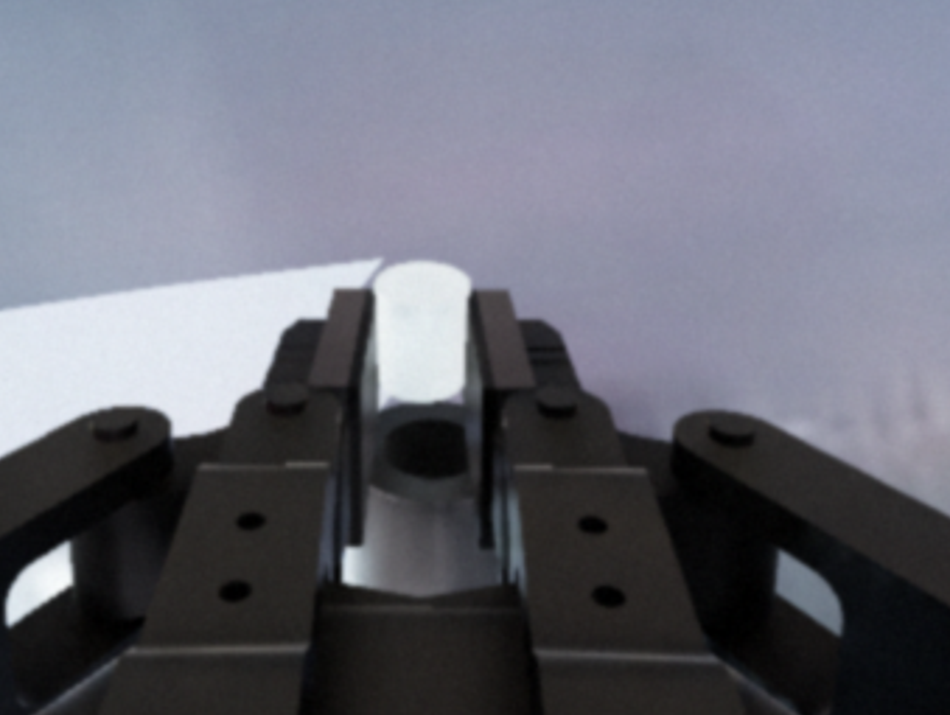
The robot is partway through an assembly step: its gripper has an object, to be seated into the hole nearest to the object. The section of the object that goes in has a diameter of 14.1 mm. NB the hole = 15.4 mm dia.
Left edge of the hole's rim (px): (382, 446)
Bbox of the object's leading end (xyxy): [378, 358, 465, 405]
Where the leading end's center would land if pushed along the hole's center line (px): (421, 417)
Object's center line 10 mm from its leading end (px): (422, 325)
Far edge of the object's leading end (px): (422, 358)
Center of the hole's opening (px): (432, 447)
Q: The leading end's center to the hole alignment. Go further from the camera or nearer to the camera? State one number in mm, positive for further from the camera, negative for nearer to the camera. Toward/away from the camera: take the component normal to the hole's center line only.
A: -8.1
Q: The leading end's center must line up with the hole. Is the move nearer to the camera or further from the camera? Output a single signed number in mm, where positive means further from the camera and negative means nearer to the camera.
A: -8.1
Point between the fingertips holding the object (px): (421, 365)
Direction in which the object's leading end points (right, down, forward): [0.00, 0.94, 0.33]
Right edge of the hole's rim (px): (483, 448)
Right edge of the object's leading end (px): (465, 381)
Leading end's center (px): (422, 380)
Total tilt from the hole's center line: 1 deg
